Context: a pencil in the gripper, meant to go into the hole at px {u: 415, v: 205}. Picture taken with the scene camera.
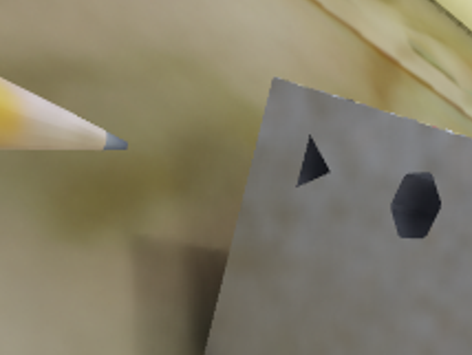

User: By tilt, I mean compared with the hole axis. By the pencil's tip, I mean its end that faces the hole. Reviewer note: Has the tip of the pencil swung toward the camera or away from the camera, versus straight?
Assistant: The tip has swung 8° toward the camera.
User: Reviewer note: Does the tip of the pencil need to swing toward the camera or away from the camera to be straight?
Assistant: The tip needs to swing 8° away from the camera.
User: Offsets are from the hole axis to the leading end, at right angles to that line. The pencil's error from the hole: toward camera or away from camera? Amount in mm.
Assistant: Away from camera, 9.8 mm.
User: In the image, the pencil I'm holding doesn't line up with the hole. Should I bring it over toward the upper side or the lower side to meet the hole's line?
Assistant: upper
